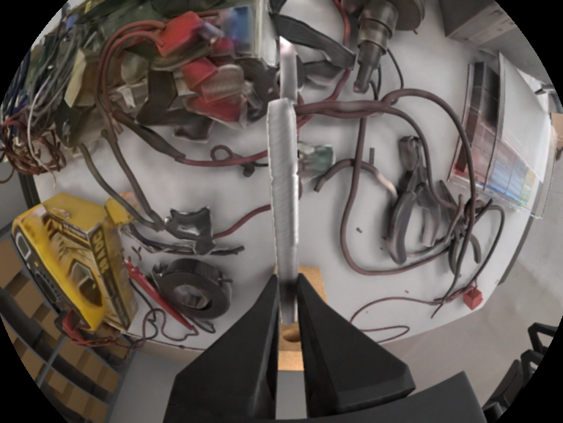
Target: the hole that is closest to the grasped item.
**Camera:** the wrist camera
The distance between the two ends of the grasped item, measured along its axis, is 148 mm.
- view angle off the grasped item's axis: 28.9 degrees
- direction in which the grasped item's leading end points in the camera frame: [0.04, 0.86, 0.51]
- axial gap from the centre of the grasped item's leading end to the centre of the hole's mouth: 2.7 mm

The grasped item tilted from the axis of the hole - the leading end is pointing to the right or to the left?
right

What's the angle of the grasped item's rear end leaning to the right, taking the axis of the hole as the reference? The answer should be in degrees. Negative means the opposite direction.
-9.2
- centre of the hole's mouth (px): [293, 335]

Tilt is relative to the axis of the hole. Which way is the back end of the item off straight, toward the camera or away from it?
Toward the camera, by 8.4°.
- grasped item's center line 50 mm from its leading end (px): [286, 273]

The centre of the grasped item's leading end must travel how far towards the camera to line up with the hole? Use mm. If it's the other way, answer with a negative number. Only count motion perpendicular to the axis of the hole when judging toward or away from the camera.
7.4

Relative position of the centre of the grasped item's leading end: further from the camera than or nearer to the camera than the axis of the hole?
further
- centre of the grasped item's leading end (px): [288, 322]
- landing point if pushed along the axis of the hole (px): [287, 324]
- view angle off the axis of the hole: 32.4 degrees
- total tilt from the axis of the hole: 12.4 degrees
